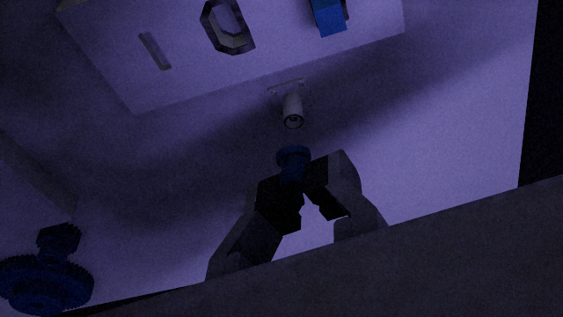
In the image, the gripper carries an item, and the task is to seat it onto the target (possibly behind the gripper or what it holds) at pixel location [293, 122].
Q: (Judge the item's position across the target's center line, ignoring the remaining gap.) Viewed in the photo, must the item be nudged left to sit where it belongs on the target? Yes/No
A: No

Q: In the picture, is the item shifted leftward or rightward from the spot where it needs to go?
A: It's shifted leftward.

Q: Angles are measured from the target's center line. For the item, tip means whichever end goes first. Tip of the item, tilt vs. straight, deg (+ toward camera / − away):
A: 13°

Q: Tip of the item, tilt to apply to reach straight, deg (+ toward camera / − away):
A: -13°

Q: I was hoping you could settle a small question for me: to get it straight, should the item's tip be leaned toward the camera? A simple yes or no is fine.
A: No

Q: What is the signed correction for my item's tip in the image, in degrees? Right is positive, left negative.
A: 3°

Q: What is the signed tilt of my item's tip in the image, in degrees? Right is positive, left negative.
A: -3°

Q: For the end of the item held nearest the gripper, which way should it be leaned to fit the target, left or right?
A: left
